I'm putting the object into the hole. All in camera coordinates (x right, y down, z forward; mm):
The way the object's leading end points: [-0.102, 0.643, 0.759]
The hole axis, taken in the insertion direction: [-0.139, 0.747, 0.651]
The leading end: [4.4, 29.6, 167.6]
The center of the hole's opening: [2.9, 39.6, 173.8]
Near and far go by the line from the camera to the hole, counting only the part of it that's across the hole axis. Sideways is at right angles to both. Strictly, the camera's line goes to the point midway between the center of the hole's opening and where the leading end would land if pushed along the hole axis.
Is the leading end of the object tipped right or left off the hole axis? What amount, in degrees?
0°
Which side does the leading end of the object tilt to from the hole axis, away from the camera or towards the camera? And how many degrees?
away, 9°
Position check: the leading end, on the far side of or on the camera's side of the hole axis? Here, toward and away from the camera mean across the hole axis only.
far side
